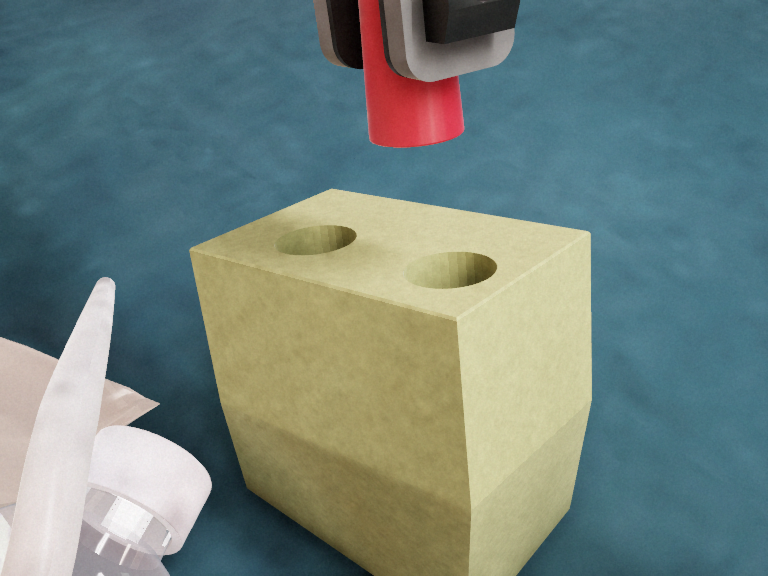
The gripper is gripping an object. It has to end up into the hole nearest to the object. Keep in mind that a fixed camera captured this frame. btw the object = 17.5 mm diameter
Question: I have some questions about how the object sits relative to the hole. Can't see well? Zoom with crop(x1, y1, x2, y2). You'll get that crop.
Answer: crop(200, 50, 520, 370)
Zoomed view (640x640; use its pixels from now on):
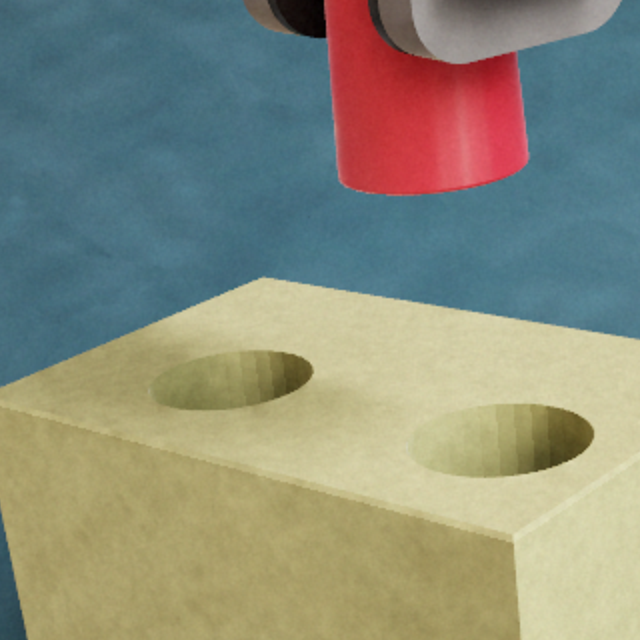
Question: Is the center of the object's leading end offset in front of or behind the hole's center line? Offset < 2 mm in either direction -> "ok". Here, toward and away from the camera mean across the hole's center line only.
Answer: ok
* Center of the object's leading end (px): (433, 169)
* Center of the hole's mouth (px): (499, 438)
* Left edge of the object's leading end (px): (338, 179)
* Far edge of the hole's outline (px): (495, 404)
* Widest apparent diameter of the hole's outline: 189 px
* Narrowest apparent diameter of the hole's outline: 73 px
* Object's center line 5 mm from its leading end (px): (428, 115)
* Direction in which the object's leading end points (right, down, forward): [0.11, 0.91, 0.40]
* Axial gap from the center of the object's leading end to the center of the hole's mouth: 27.4 mm
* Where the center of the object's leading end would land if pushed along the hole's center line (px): (457, 443)
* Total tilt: 0°
